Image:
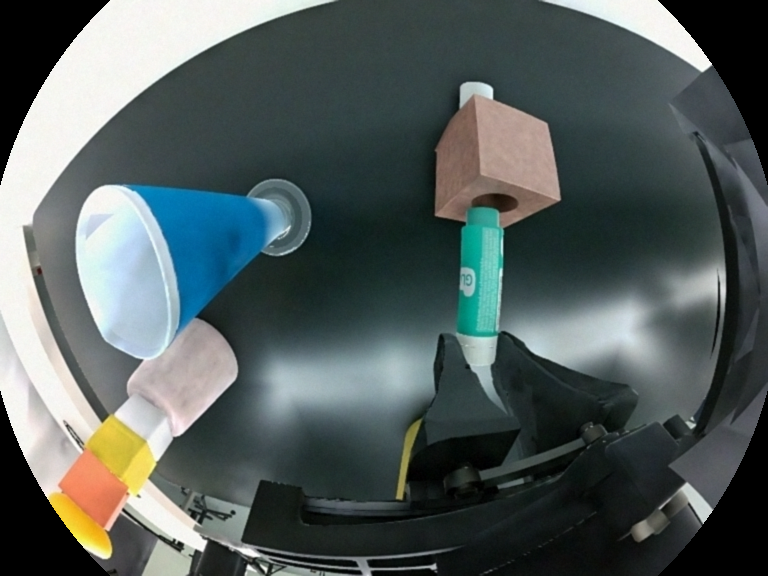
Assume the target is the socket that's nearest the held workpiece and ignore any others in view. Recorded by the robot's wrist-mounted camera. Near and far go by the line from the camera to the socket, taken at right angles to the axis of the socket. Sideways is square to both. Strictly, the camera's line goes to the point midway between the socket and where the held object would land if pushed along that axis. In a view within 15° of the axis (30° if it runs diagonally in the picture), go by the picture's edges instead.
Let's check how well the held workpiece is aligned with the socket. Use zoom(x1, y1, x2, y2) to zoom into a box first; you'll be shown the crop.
zoom(380, 130, 580, 330)
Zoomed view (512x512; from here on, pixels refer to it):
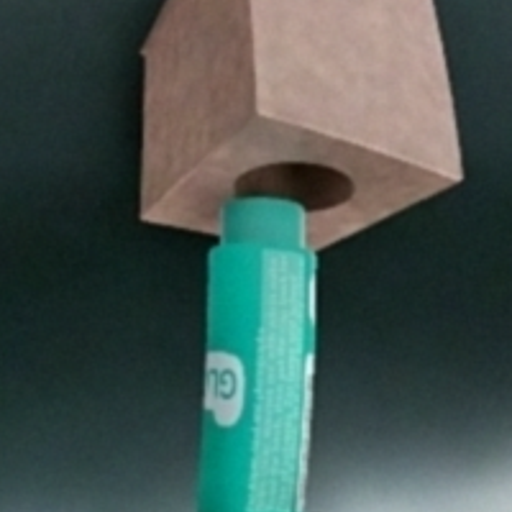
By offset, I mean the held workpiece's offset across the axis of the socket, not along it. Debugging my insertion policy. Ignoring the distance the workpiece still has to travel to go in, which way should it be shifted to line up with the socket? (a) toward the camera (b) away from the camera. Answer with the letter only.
a
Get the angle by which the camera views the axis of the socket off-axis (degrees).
66
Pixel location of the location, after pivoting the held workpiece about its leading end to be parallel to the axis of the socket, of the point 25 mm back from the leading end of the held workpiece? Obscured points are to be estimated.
[260, 345]
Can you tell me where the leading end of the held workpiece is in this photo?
[262, 209]
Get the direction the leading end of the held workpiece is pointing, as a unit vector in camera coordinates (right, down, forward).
[0.05, -1.00, -0.04]
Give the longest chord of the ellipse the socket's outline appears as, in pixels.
122
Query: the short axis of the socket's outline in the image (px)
50
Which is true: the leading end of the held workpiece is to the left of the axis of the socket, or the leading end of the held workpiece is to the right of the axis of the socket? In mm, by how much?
6 mm left
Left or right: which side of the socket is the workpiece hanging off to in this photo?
left
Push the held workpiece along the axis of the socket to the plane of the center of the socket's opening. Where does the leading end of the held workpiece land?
[262, 200]
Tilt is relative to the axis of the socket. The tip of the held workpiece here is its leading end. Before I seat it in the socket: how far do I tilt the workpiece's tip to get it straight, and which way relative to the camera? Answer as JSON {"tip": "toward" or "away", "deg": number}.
{"tip": "away", "deg": 8}
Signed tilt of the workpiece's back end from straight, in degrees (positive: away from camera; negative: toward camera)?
+8°
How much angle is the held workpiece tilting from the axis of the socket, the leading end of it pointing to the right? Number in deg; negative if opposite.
0
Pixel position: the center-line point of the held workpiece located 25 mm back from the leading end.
[260, 347]
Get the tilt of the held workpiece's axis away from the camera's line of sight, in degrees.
75
